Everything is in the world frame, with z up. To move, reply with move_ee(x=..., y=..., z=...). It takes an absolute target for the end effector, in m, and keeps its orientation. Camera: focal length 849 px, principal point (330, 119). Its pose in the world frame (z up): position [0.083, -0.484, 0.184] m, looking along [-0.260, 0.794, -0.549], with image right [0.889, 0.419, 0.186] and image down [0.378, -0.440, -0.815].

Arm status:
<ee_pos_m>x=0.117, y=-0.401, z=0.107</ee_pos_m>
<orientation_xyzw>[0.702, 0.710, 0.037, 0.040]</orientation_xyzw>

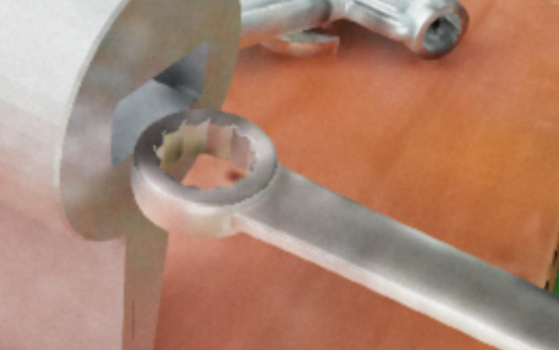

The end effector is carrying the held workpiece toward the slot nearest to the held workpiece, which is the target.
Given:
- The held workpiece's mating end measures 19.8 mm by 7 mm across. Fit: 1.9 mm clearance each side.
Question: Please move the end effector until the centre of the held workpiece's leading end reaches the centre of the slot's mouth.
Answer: move_ee(x=0.115, y=-0.394, z=0.110)
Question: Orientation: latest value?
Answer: [0.702, 0.710, 0.037, 0.040]
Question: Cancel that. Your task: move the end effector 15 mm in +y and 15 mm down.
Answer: move_ee(x=0.117, y=-0.386, z=0.092)
